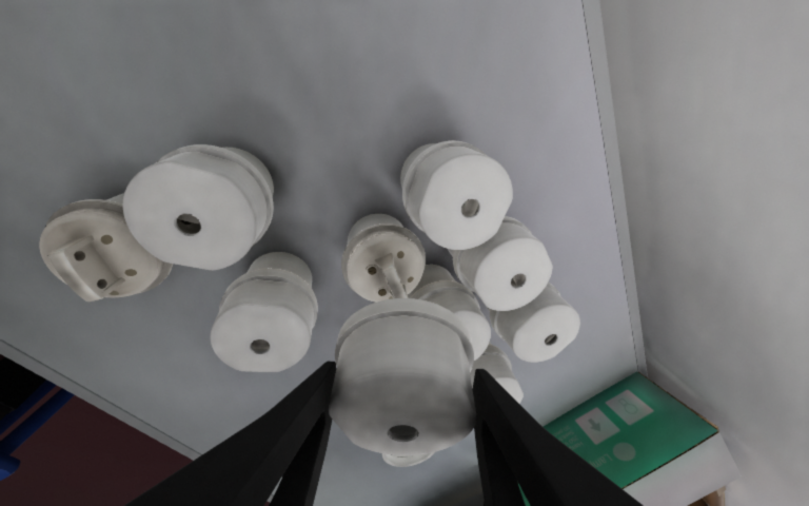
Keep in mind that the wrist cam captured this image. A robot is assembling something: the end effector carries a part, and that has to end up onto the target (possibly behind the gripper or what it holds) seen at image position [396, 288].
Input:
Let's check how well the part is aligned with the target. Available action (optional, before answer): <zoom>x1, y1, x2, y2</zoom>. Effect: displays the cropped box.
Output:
<zoom>240, 150, 530, 440</zoom>
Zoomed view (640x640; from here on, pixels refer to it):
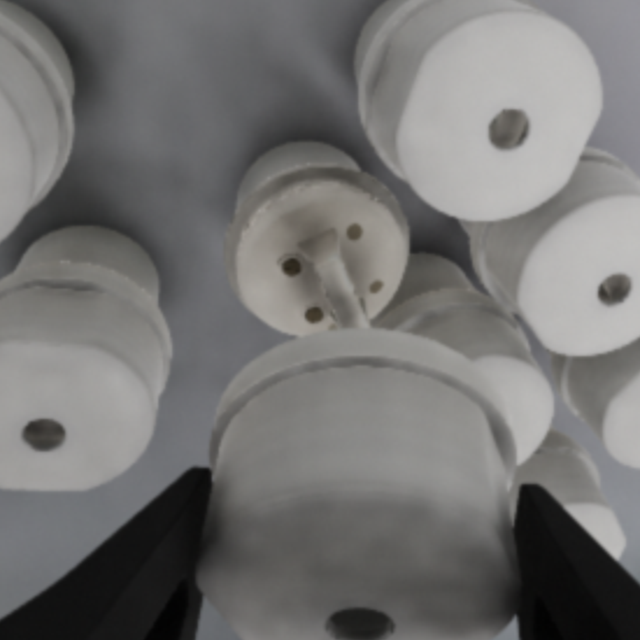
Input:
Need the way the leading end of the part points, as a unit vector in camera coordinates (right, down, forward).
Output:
[0.01, -0.54, 0.84]
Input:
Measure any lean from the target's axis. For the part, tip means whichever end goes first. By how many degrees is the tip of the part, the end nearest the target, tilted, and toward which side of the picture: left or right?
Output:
13° to the right
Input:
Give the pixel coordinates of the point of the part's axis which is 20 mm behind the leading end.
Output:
[361, 548]
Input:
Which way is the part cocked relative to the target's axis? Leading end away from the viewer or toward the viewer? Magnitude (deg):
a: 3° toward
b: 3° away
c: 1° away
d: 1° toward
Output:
a
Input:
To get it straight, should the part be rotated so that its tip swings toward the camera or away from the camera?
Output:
Away from the camera
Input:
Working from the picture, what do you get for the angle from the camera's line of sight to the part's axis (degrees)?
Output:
50°
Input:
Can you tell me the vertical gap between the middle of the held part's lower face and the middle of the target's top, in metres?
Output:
0.0411 m
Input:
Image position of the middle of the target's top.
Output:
[346, 307]
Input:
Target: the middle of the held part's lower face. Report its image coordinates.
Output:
[363, 439]
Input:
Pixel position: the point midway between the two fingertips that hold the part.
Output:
[363, 507]
